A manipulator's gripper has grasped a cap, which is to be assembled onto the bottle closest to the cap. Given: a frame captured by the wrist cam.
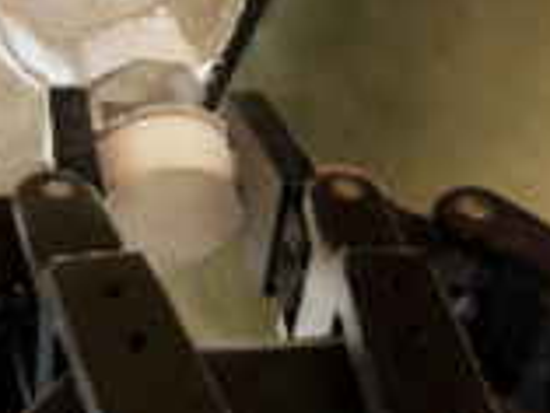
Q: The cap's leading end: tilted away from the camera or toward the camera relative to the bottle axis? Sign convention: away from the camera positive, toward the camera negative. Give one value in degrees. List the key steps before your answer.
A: If it were straight, the cap would be seen about 51° from end-on
It's seen about 46° from end-on
Its back end leans 51 - 46 = 5° toward the camera, so its leading end points away from the camera
=> +5
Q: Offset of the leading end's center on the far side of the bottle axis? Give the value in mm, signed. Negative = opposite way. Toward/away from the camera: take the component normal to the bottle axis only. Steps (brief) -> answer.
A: Leading end at [155, 166], bottle at [142, 106]
Gap along the axis ≈ 10.6 mm
Pushed straight on, it lands at [145, 125]
Its miss has a component of 18.4 px away from the camera
Scale that way ≈ 3.59 px/mm
Offset = 18.4 / 3.59 = 5.1 mm
=> +5.1
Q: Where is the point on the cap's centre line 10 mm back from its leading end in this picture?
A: [166, 205]
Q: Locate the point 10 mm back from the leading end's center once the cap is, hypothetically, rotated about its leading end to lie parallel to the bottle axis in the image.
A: [166, 208]
